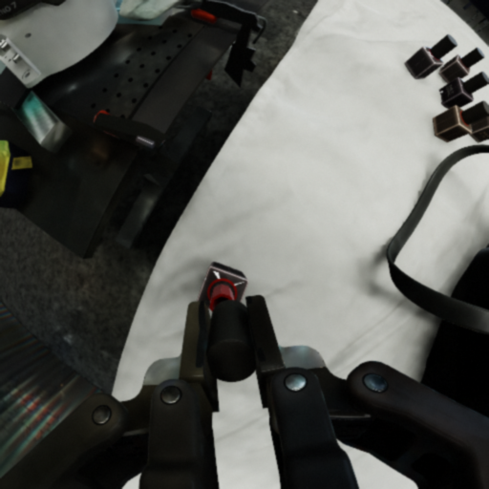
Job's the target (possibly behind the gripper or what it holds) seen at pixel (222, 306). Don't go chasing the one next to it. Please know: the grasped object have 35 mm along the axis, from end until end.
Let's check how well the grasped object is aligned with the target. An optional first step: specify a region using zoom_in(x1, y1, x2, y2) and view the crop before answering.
zoom_in(180, 260, 280, 360)
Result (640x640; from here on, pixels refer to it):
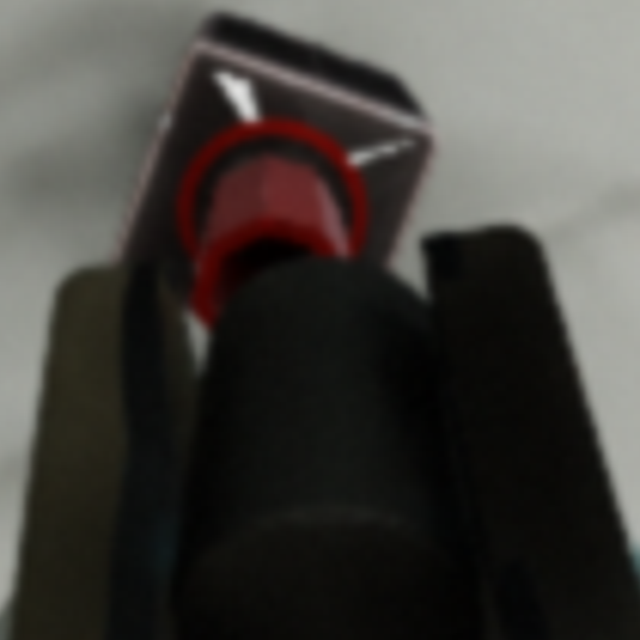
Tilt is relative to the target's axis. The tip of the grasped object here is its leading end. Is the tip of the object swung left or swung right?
It's swung right.
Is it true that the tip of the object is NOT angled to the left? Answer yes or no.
yes
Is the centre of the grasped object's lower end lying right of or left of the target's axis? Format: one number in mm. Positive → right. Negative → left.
3.5
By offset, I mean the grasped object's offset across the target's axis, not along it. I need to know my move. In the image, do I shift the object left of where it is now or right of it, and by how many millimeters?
Left of it, 3.5 mm
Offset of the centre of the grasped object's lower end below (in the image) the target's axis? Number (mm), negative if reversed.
1.7
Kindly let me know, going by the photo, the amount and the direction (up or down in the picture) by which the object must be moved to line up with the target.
Up, 1.7 mm
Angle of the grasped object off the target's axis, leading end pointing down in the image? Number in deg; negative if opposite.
-7
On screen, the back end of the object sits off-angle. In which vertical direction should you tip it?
Up
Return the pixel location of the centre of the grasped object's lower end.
(327, 368)
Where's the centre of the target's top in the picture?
(272, 295)
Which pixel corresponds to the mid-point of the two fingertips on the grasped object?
(312, 366)
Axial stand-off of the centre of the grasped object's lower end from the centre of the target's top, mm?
Hard to tell when looking along the axis: about 9 to 23 mm. A look from the side would help.
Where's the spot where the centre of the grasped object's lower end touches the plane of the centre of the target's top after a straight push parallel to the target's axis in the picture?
(318, 316)
